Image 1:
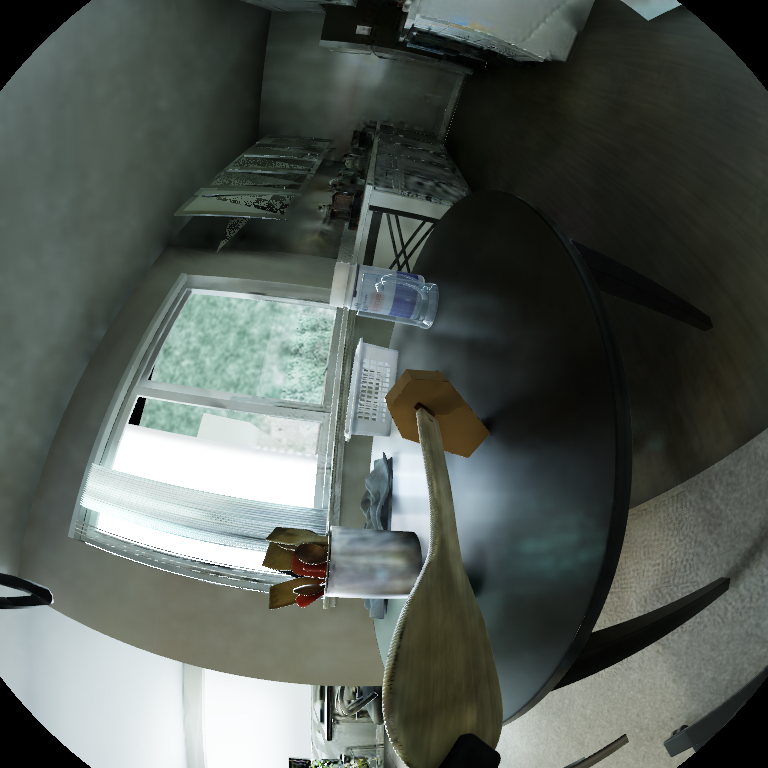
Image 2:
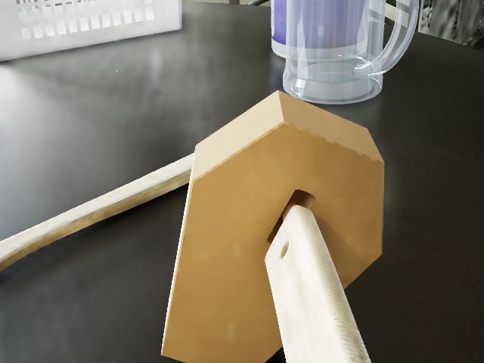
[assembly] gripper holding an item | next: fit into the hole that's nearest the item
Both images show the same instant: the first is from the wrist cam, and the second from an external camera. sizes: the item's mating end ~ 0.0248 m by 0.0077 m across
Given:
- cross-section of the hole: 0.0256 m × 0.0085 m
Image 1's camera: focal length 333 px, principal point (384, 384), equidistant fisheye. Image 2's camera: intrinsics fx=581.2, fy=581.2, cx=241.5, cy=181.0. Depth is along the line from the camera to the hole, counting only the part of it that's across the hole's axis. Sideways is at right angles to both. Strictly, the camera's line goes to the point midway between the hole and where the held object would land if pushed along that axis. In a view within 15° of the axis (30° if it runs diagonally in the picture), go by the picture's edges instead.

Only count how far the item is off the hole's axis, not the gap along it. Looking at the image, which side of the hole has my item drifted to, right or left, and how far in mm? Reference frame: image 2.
Left, 2 mm

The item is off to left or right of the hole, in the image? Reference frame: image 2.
Left

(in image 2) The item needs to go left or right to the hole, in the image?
Right

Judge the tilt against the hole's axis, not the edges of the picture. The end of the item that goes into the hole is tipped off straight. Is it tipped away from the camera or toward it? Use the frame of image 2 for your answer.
away

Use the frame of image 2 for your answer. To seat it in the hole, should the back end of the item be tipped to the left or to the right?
left

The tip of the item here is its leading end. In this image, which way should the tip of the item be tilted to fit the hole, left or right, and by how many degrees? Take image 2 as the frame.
Right, 3 degrees

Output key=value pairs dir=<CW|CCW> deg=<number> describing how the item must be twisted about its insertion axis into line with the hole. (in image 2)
dir=CCW deg=2

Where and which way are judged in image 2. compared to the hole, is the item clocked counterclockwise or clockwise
clockwise

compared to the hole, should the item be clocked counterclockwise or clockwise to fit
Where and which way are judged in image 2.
counterclockwise
